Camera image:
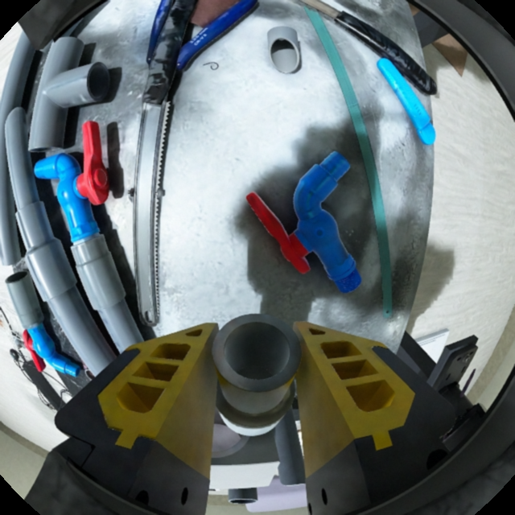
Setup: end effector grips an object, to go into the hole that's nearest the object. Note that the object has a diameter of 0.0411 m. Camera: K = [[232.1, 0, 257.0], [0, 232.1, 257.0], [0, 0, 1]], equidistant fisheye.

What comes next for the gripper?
Swing the object's rear end 2.9 degrees right and 21.7 degrees farther from the camera, pivoting on its leading end. Shift the object 25.0 mm left and 9.3 mm closer to the camera. Then slide it straight in.
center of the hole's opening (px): (212, 424)
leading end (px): (251, 406)
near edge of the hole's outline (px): (210, 451)
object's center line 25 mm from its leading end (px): (252, 396)
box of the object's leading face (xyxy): [219, 377, 283, 435]
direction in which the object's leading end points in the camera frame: [-0.05, 0.76, 0.64]
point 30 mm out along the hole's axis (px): (209, 398)
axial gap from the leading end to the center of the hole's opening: 10.1 mm
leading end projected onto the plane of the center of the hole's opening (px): (250, 414)
